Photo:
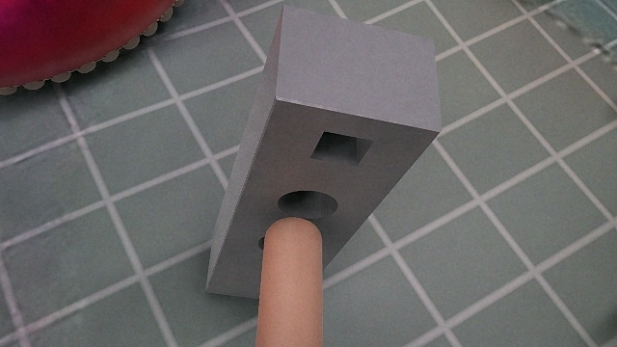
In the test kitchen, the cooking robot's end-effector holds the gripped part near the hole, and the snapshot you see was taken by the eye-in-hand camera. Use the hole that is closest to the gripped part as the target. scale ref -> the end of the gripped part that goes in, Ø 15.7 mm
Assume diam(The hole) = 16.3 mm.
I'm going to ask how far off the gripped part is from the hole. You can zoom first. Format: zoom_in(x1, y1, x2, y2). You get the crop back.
zoom_in(210, 127, 430, 347)
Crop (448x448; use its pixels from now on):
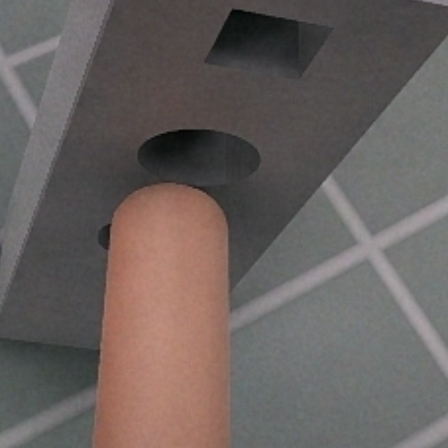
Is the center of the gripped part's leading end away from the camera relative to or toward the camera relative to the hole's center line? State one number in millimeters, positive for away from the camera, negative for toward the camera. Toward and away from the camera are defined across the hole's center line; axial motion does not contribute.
8
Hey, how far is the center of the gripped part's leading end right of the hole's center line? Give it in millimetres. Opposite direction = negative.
-3
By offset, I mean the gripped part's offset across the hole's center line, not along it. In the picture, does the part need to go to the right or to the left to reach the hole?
It needs to go to the right.
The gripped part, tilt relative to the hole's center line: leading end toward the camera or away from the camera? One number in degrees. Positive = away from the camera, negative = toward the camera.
17.2
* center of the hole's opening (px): [198, 158]
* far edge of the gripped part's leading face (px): [169, 244]
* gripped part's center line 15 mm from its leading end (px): [166, 299]
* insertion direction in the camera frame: [0.04, -0.86, 0.51]
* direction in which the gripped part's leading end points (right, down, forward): [0.01, -0.67, 0.74]
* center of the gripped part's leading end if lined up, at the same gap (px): [197, 186]
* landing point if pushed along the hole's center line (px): [171, 183]
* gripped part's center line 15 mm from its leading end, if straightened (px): [164, 316]
